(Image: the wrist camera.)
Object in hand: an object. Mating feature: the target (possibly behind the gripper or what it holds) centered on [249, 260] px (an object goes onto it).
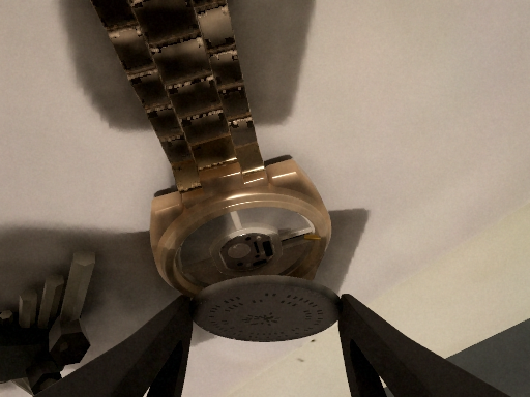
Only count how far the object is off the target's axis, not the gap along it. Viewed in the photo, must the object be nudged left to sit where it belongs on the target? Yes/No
Yes
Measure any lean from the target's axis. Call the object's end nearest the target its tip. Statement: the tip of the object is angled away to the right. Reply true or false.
true
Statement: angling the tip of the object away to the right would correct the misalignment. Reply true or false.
false
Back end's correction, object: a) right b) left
a
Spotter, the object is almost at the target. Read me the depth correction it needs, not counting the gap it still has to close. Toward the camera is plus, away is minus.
+23.2 mm
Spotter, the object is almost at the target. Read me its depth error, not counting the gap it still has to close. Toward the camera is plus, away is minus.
-23.2 mm
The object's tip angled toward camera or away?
toward
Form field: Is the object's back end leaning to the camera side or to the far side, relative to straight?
The back end leans 2.5° to the far side.
